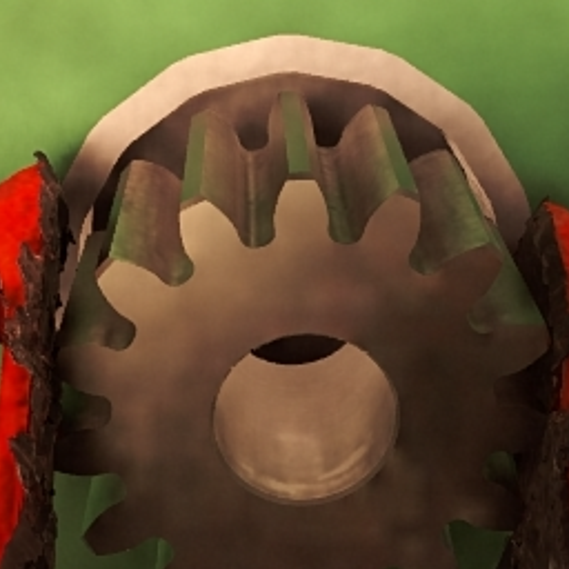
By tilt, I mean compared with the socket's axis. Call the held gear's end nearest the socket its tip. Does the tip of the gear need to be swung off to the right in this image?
No.
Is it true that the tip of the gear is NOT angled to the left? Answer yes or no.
yes
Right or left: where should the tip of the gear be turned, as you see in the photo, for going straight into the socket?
left
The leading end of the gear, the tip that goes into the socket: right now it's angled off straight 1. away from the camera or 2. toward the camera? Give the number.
2
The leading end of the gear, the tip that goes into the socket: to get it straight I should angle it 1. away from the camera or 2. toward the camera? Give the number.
1
